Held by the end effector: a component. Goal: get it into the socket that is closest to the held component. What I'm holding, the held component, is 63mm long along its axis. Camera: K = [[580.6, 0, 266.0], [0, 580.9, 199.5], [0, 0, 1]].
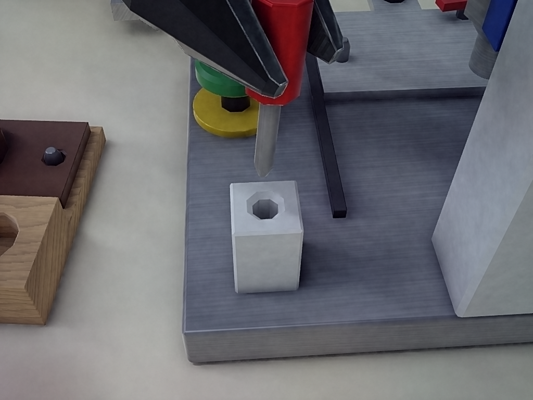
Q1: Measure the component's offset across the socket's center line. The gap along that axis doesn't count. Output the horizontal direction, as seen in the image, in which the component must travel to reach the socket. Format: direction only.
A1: right

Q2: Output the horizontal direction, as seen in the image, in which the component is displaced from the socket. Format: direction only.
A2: left

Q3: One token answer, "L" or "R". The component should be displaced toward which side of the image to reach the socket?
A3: R

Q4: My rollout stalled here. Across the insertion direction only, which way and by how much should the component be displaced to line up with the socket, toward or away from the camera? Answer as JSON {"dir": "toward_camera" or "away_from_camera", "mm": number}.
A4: {"dir": "away_from_camera", "mm": 1.0}

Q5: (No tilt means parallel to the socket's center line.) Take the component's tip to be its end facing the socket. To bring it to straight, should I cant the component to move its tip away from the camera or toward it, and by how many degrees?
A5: Tip away from the camera, 2°

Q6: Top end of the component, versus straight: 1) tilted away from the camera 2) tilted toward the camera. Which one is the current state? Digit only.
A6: 1

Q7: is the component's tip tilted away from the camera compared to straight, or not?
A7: no

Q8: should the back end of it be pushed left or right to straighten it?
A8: left

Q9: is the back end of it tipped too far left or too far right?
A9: right

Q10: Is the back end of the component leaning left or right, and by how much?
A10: Right, 4°
